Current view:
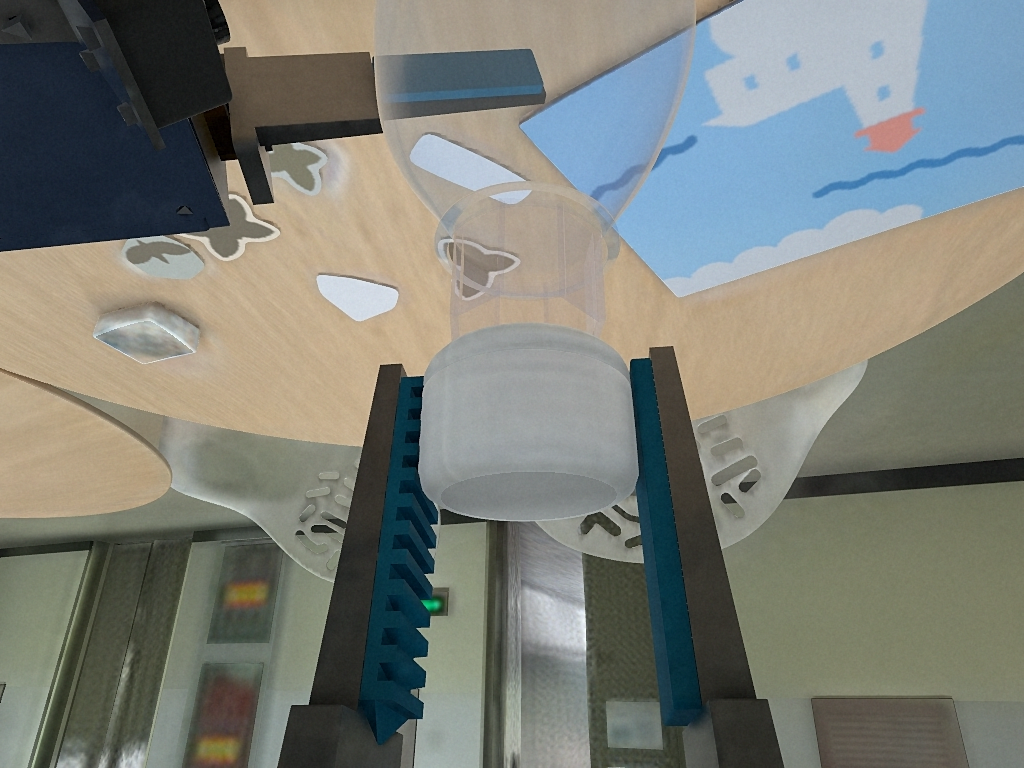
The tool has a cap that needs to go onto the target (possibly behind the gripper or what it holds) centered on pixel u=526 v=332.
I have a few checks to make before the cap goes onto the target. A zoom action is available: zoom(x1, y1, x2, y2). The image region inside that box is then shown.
zoom(320, 230, 690, 600)
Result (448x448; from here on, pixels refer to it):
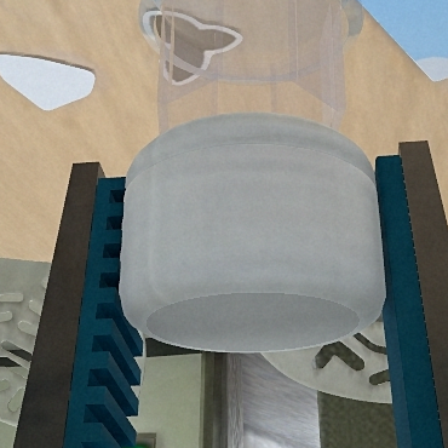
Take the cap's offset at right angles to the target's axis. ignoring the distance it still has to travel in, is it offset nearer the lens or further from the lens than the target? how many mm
nearer the lens, 2.0 mm
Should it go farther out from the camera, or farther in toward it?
Farther out from the camera, 2.0 mm.
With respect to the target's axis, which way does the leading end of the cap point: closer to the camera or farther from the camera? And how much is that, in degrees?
farther, 1°
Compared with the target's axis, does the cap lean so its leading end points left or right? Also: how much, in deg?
left, 1°
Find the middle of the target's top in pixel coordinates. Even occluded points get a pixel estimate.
(249, 124)
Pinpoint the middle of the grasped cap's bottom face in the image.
(249, 167)
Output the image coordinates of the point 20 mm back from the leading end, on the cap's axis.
(252, 311)
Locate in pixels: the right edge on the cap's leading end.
(367, 165)
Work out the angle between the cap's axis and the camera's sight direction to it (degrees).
63°
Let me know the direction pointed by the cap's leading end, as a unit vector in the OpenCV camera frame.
[-0.01, -0.90, 0.43]
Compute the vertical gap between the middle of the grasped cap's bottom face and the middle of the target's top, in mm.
7.8 mm
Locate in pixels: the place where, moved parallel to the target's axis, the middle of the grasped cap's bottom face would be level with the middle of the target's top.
(249, 117)
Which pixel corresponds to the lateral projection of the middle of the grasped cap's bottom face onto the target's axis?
(249, 173)
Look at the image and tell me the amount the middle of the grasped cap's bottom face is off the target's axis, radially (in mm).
2.0 mm
